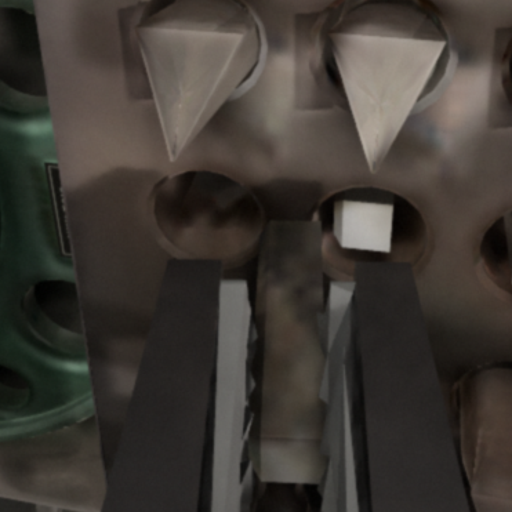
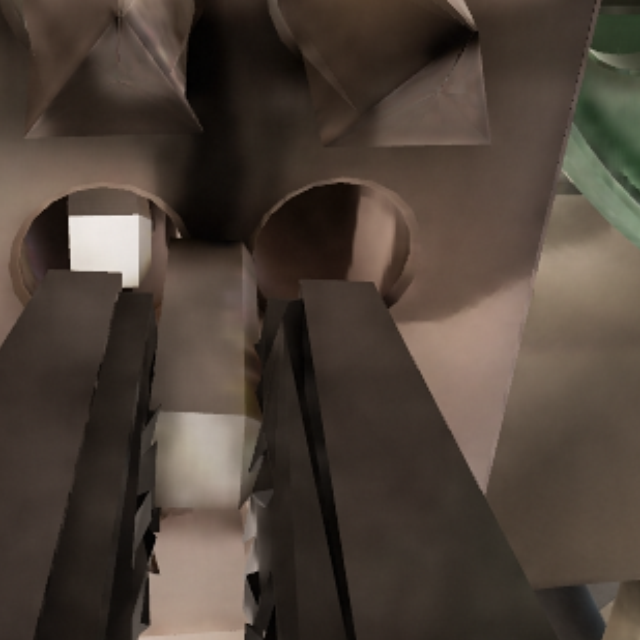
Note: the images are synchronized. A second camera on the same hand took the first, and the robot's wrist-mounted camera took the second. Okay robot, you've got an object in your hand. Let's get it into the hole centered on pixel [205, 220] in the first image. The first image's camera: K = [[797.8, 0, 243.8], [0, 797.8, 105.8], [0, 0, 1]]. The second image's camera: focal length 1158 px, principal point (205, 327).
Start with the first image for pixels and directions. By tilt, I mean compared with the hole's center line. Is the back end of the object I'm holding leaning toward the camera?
No.
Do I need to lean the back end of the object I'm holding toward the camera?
Yes.
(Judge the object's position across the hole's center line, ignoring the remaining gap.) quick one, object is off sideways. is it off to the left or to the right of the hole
to the right
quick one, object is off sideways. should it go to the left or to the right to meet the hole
to the left
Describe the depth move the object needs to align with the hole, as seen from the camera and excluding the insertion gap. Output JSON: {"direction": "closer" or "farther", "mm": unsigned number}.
{"direction": "farther", "mm": 2.7}
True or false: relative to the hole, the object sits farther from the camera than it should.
False
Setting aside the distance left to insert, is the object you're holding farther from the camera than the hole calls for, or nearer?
Nearer
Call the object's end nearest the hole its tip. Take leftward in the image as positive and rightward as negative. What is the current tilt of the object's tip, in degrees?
9.8°
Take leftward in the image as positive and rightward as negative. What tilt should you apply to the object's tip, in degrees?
-9.8°
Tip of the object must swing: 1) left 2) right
2
